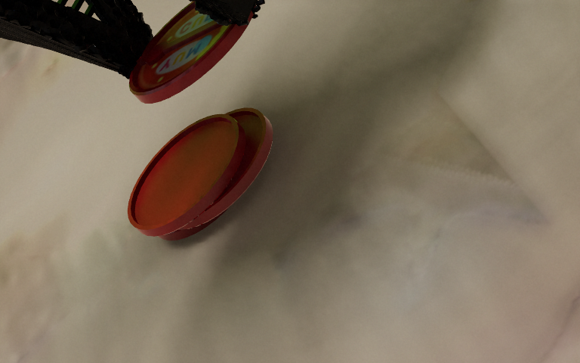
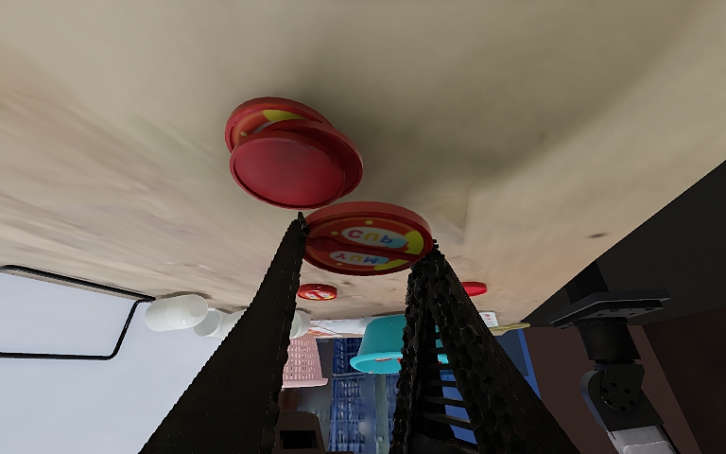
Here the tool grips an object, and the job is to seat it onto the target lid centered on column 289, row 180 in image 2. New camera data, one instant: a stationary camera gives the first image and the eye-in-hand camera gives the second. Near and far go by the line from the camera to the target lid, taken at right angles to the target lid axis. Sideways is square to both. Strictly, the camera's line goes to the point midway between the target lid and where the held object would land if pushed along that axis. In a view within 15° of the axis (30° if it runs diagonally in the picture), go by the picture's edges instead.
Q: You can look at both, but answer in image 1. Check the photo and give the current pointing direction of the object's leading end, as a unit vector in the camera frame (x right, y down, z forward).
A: [0.61, 0.65, 0.45]
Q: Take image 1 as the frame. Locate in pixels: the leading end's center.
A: [195, 45]
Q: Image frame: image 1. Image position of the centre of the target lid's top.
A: [182, 170]
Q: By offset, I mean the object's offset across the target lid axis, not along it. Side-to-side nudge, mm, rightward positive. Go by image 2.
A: -32.4 mm
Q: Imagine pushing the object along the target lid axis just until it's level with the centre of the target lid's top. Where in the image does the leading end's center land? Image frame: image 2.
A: [364, 174]
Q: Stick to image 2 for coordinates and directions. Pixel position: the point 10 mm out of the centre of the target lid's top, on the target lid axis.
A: [286, 198]
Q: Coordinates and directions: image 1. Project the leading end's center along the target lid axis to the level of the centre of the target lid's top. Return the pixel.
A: [259, 111]
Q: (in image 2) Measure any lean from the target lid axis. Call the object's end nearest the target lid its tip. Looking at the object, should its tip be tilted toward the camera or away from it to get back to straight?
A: toward
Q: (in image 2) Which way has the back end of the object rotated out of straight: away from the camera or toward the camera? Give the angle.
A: Toward the camera, 3°
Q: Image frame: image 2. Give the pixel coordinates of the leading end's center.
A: [363, 241]
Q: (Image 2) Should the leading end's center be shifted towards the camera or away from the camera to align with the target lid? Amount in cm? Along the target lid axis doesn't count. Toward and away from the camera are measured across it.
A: away, 1.09 cm
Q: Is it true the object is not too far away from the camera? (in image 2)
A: Yes
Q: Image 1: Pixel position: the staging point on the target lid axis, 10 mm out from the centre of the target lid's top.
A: [162, 152]
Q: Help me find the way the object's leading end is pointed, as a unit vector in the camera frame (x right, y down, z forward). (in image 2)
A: [0.00, -0.85, 0.53]
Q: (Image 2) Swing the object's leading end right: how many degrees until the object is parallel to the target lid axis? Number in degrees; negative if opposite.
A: 0
